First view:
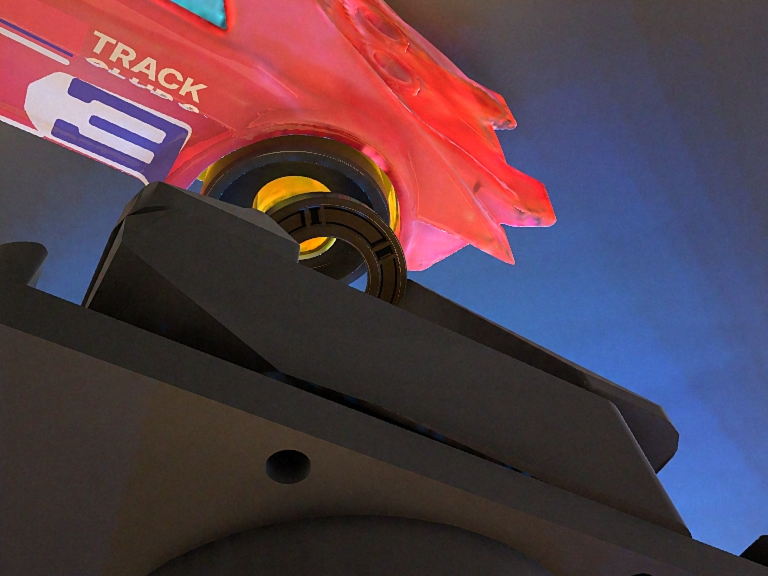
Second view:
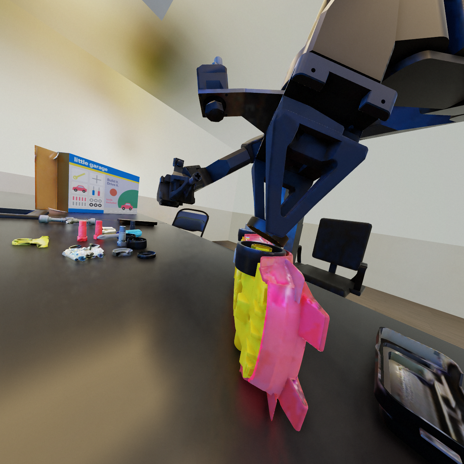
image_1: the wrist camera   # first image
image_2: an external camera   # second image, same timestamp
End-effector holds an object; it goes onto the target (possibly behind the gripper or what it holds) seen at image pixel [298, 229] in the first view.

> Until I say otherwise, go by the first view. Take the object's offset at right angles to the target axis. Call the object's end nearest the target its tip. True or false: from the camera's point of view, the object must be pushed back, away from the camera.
False
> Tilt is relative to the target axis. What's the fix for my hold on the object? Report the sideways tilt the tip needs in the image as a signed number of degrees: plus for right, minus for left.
5°
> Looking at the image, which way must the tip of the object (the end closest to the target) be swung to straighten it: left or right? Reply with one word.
right
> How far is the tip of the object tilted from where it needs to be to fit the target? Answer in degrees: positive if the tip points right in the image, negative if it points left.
-5°
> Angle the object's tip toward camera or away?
toward
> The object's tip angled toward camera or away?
away
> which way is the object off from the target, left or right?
right
